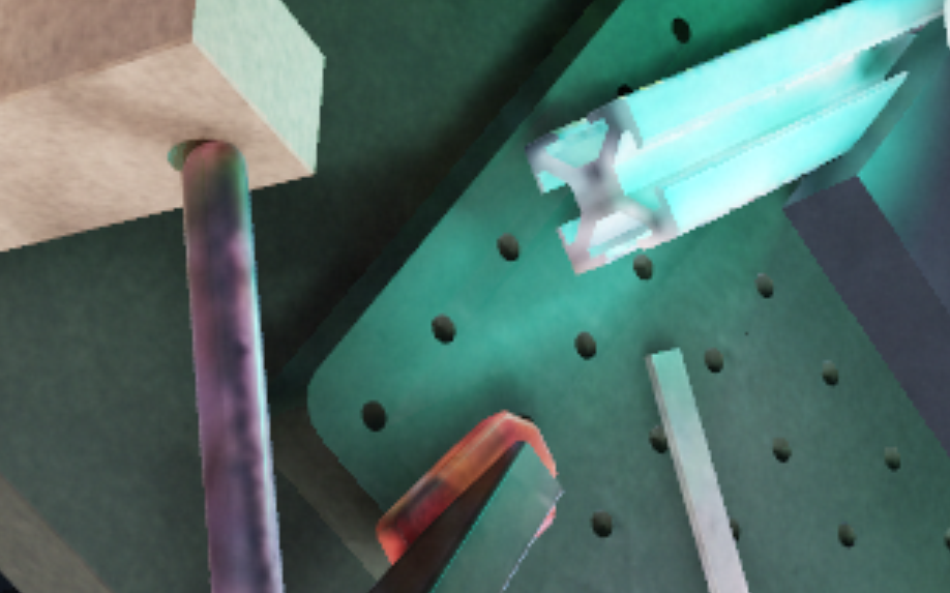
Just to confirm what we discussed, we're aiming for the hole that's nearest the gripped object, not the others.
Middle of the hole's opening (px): [203, 157]
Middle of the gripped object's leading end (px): [212, 155]
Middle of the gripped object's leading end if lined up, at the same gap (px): [201, 172]

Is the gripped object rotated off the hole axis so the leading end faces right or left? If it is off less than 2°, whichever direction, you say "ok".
Left

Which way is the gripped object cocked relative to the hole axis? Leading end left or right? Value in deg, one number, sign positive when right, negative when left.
-9
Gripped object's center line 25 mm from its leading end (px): [225, 315]
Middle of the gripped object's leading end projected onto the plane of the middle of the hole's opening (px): [214, 140]

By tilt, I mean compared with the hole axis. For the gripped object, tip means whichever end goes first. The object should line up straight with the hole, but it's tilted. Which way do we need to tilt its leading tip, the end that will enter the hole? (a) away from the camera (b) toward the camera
b
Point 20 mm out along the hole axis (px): [190, 286]

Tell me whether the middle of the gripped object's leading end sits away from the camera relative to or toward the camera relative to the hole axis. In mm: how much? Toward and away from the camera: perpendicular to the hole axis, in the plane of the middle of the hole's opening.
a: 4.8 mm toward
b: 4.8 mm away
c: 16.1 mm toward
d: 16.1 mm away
a

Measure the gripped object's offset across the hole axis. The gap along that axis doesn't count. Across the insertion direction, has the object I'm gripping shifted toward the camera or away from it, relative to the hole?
It has shifted toward the camera.
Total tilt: 10°
